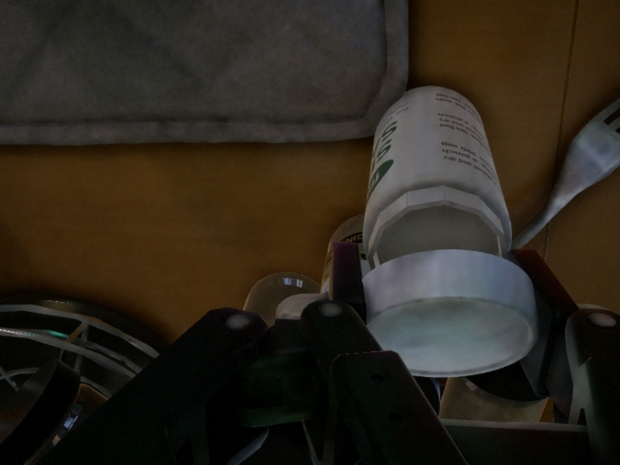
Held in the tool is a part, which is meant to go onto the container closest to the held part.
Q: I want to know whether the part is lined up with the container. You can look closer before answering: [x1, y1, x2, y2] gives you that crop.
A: [270, 160, 560, 450]
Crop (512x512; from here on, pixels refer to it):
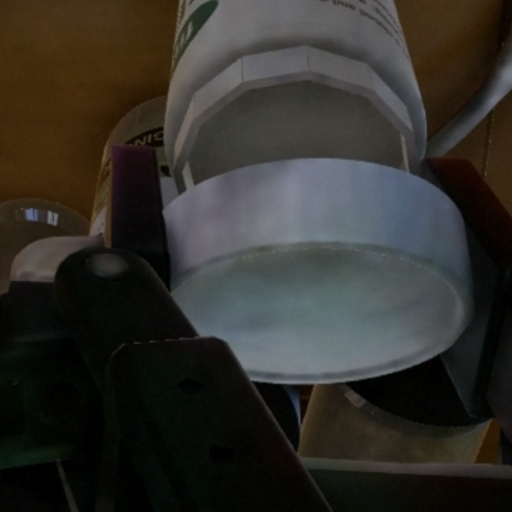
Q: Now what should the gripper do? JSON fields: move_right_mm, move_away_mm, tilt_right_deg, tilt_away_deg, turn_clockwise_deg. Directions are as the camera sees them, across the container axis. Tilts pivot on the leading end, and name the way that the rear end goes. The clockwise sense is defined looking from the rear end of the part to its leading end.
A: {"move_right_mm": -0.1, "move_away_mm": -0.2, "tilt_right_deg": 1, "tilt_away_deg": -25, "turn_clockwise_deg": 0}
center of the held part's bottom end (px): (303, 242)
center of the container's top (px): (296, 179)
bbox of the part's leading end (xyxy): [149, 156, 463, 311]
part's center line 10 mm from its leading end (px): (308, 309)
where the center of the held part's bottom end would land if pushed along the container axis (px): (297, 180)
